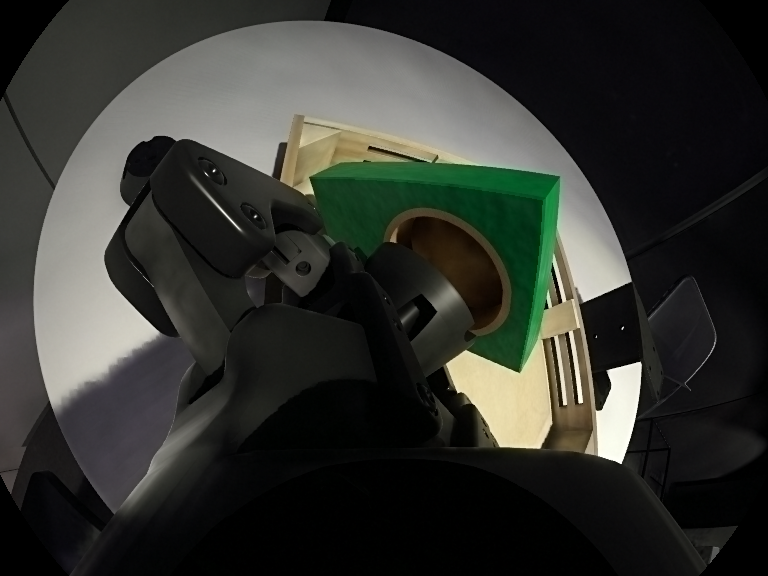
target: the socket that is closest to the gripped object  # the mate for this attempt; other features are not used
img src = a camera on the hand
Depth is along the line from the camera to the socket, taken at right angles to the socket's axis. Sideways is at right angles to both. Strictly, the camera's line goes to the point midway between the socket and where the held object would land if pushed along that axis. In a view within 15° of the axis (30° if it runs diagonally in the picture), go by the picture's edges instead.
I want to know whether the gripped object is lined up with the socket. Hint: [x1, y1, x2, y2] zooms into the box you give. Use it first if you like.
[300, 170, 510, 380]
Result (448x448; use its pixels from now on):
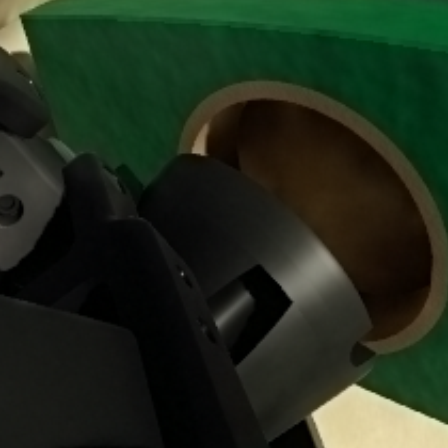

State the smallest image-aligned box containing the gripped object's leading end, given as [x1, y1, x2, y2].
[162, 153, 375, 378]

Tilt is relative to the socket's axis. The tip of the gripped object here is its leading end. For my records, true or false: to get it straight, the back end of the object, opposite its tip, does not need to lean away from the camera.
True

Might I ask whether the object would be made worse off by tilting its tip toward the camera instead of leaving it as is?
Yes

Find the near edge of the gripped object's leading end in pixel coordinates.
(306, 225)

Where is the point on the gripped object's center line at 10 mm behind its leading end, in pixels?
(228, 303)

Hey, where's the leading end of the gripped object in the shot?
(261, 273)

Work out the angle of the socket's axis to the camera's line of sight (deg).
50°

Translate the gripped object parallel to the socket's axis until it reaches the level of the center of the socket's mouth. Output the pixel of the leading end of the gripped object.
(291, 242)

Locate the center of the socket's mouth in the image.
(300, 231)

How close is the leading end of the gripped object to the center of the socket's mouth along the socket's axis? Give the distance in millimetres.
12.0 mm

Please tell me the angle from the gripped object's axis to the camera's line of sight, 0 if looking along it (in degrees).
69°

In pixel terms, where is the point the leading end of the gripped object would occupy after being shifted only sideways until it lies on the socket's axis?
(269, 262)

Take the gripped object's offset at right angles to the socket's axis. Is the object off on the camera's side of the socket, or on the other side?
the other side

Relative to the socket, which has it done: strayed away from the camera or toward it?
away

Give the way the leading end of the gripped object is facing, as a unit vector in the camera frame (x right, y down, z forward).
[0.72, -0.63, 0.29]

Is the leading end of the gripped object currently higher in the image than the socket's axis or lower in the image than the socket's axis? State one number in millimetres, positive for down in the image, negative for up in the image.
0.3
